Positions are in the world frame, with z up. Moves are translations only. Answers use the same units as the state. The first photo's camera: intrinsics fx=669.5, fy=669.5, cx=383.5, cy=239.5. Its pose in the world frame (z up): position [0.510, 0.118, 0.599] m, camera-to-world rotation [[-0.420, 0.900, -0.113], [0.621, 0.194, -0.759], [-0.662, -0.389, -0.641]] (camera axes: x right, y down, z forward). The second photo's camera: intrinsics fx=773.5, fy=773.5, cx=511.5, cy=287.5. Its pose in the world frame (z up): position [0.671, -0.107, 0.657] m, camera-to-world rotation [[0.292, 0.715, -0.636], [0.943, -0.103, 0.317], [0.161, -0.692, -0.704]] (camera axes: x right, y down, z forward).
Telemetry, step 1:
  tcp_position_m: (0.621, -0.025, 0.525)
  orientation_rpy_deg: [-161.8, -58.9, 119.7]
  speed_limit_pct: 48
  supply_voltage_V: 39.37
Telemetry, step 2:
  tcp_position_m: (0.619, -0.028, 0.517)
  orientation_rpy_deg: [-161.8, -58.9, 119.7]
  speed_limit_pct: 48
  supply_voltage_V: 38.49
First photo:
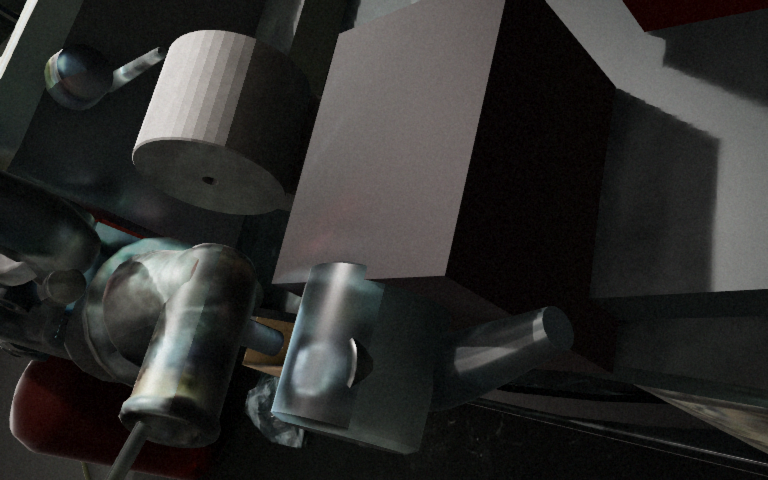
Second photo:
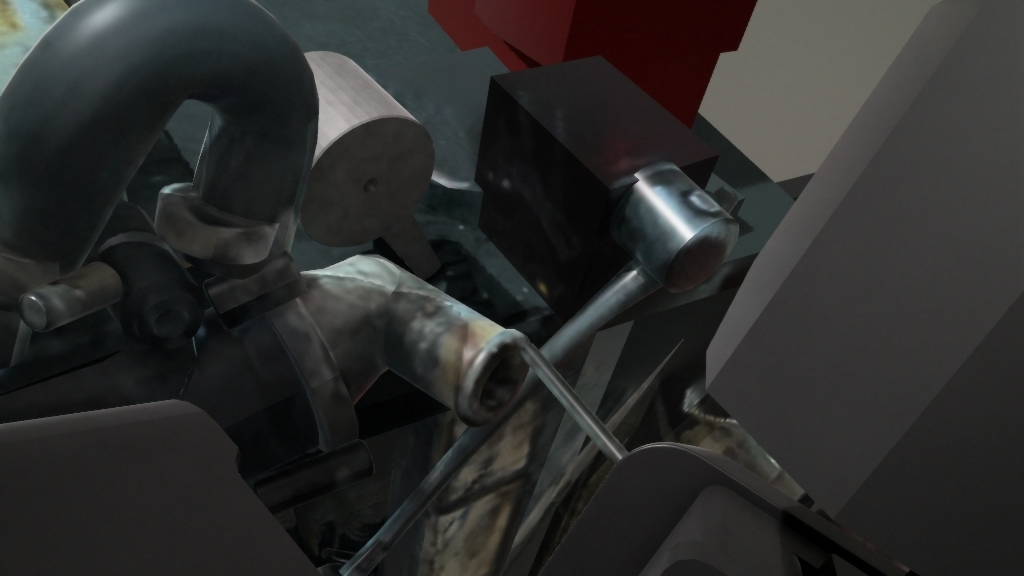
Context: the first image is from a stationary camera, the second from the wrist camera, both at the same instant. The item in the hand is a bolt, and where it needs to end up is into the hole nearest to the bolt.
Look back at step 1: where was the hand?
(0.621, -0.025, 0.525)

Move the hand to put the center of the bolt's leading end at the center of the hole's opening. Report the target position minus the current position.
(-0.066, -0.028, 0.001)
